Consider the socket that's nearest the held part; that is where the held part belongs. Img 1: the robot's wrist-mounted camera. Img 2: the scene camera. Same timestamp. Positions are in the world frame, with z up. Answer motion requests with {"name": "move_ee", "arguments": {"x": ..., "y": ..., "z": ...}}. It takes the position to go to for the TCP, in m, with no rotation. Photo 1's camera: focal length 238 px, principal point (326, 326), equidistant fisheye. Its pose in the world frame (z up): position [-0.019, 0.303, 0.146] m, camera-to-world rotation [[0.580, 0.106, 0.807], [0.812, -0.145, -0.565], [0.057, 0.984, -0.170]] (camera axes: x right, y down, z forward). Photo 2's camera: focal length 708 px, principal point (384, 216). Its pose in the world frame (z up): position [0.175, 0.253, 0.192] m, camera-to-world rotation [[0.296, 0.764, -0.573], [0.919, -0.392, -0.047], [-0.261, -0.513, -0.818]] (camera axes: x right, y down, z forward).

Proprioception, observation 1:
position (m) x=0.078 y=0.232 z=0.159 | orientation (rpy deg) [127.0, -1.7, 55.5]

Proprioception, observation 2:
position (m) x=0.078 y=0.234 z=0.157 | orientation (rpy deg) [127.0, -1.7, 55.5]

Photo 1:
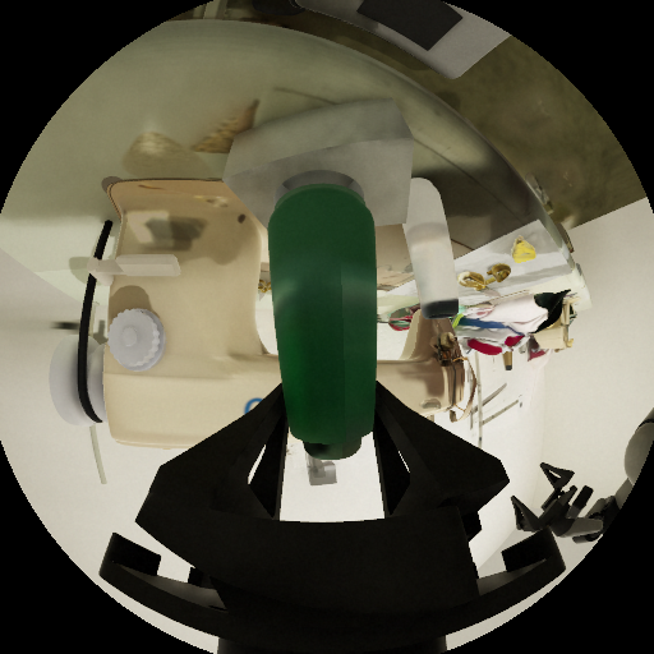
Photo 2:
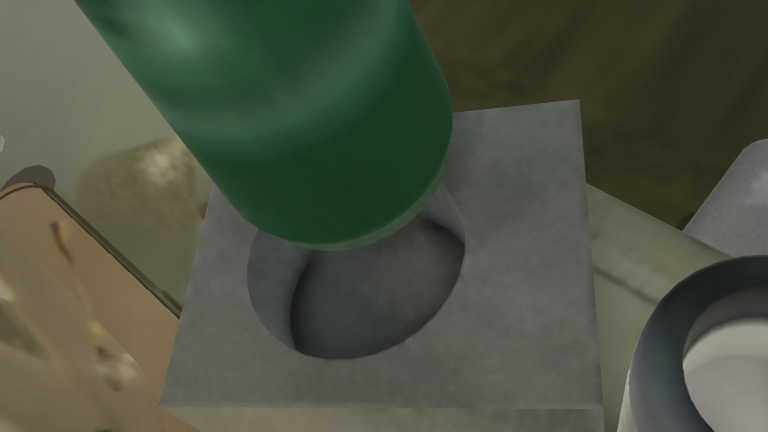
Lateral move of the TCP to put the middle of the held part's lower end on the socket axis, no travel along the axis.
{"name": "move_ee", "arguments": {"x": 0.090, "y": 0.225, "z": 0.157}}
